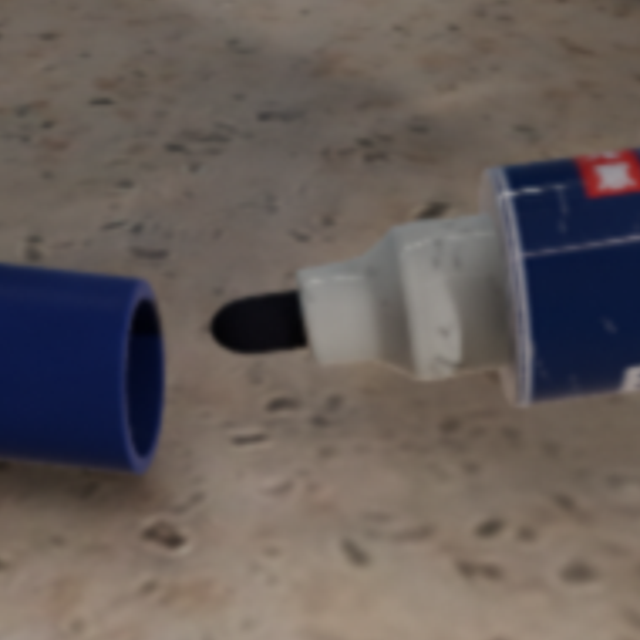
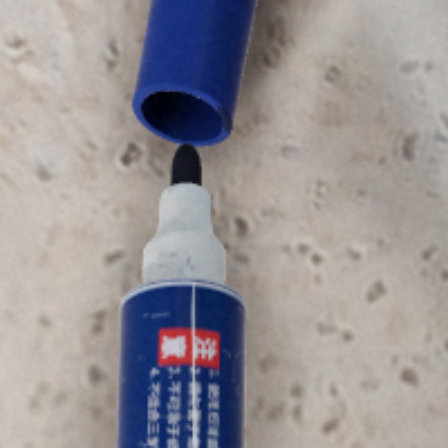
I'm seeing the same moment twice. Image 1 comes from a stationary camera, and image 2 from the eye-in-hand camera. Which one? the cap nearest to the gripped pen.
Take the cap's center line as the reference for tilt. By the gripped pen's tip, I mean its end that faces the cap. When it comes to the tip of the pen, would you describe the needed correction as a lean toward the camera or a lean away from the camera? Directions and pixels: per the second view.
Toward
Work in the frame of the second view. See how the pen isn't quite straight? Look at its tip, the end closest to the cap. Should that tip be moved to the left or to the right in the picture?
Right
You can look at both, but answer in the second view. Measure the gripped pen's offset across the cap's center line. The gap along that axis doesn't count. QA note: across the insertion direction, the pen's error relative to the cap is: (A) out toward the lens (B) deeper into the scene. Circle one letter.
A
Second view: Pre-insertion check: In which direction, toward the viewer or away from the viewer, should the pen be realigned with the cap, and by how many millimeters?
Away from the viewer, 4.1 mm
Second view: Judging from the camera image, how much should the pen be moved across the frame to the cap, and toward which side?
1.4 mm toward the left
